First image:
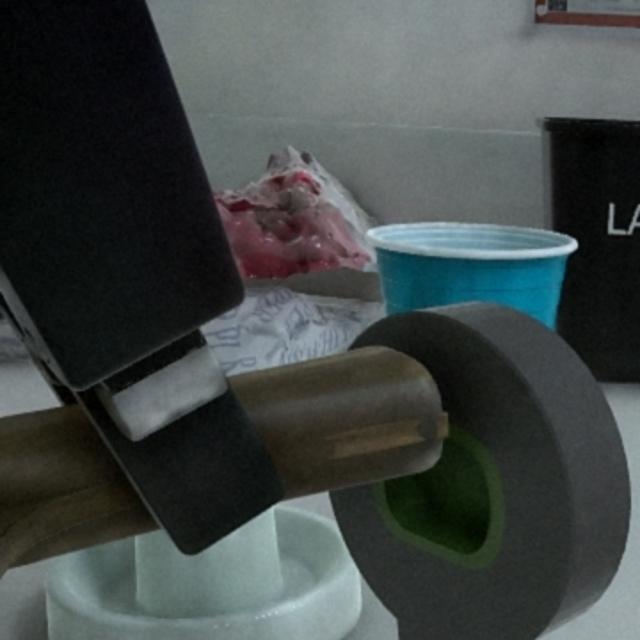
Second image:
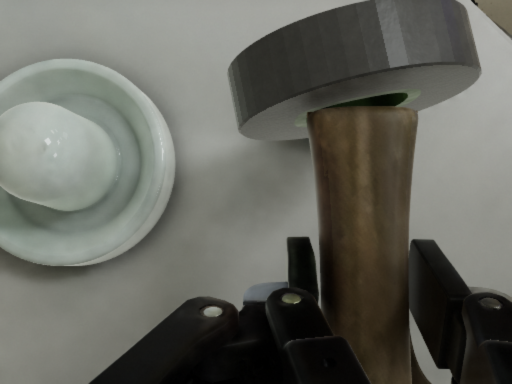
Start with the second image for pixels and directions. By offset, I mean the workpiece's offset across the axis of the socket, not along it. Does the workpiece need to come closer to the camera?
No.
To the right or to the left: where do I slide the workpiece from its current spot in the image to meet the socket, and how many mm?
To the left, 1.5 mm
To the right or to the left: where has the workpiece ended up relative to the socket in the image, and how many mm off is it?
To the right, 1.5 mm
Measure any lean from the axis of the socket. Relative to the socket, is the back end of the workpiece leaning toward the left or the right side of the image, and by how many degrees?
Toward the left side, 11 degrees
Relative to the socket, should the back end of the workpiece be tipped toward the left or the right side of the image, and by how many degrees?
Toward the right side, 11 degrees
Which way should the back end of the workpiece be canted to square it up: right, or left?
It should be canted right.
